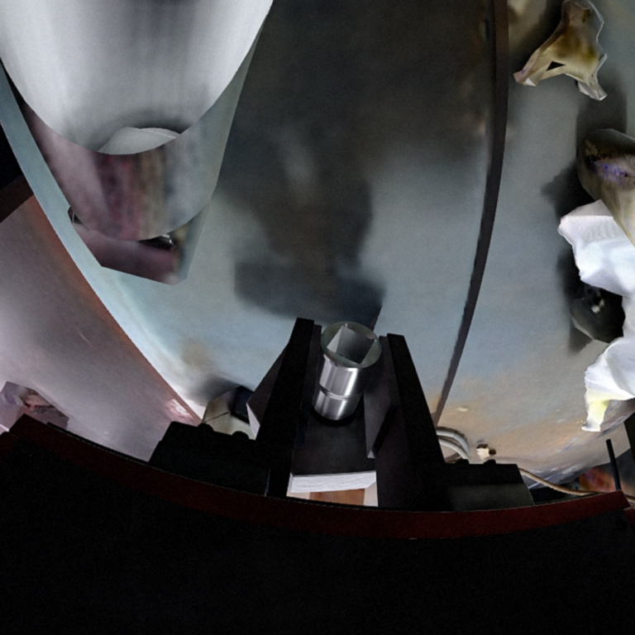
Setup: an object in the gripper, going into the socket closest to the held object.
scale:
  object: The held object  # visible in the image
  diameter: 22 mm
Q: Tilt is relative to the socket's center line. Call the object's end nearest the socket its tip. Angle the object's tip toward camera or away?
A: away
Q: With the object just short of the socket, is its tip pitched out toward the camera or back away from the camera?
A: Out toward the camera
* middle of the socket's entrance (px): [334, 401]
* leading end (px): [334, 400]
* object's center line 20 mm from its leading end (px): [342, 373]
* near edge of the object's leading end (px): [327, 419]
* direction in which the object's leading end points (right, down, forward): [-0.12, 0.71, 0.69]
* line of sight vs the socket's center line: 28 deg
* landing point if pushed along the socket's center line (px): [333, 401]
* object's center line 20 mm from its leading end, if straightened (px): [342, 376]
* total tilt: 4 deg
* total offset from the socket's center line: 0.3 mm
